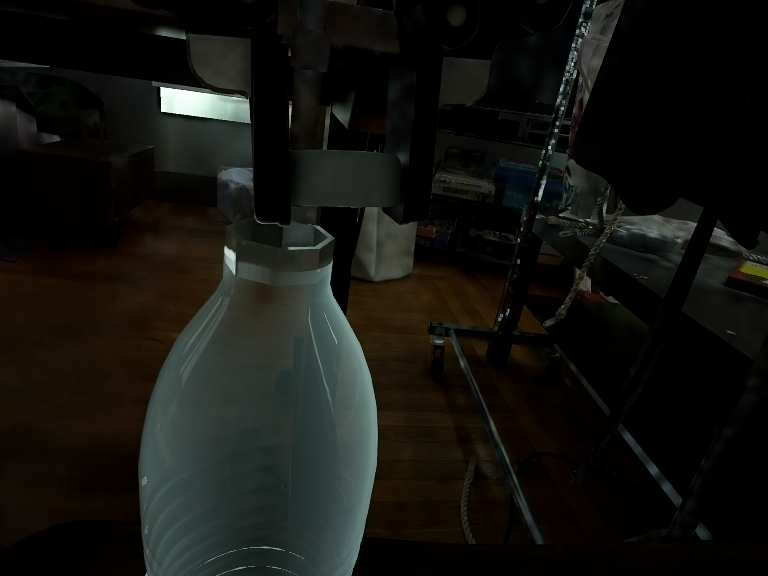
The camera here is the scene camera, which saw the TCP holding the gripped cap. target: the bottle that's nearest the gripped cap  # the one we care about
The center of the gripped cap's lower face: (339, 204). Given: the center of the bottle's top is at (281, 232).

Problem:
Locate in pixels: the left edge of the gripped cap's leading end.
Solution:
(277, 203)
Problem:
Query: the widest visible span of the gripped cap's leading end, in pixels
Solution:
122
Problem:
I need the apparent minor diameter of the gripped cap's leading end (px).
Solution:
4
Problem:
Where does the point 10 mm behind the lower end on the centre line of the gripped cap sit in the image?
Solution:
(339, 162)
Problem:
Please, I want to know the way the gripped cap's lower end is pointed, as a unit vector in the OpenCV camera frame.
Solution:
[-0.03, 0.98, 0.20]
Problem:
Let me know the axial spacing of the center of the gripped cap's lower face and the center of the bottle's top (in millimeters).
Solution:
6.1
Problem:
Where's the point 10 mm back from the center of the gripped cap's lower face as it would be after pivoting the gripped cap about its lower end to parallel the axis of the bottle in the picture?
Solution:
(344, 163)
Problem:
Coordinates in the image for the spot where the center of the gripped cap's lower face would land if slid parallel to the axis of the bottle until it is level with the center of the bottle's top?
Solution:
(336, 228)
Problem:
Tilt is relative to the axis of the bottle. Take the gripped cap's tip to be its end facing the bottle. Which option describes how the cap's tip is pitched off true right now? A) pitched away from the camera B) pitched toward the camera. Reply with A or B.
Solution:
B
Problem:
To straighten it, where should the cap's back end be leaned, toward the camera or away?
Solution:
It should be leaned toward the camera.
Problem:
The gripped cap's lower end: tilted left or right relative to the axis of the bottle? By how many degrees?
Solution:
5° right
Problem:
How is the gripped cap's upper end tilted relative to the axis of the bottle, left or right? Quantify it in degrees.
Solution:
5° left
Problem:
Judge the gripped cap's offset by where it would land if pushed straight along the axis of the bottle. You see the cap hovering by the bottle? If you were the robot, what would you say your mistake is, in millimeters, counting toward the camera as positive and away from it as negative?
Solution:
-8.1 mm
